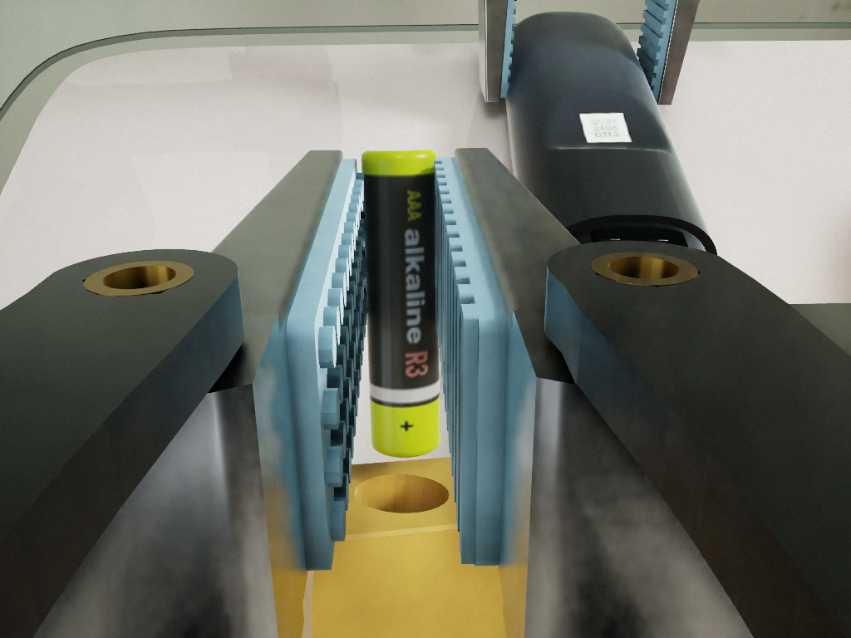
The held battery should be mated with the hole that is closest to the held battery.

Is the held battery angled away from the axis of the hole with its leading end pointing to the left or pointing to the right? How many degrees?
3° right
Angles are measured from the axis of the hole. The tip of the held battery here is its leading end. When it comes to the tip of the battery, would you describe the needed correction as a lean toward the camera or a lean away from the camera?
Toward
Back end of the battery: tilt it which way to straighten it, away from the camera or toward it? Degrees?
Away from the camera, 2°
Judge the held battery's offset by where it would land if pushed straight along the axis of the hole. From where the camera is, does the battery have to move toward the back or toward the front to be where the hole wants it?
front
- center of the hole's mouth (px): (401, 492)
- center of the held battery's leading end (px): (405, 452)
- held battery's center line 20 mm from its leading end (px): (402, 322)
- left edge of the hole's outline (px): (354, 490)
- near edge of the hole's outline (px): (401, 513)
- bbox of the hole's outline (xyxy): [354, 474, 448, 513]
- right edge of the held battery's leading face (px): (439, 451)
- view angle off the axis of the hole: 66°
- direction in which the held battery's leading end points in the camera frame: [0.01, 0.97, 0.24]
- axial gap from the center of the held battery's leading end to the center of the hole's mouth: 3.1 mm
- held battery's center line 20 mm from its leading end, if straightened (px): (410, 321)
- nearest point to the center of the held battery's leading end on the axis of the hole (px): (402, 471)
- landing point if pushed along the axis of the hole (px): (404, 471)
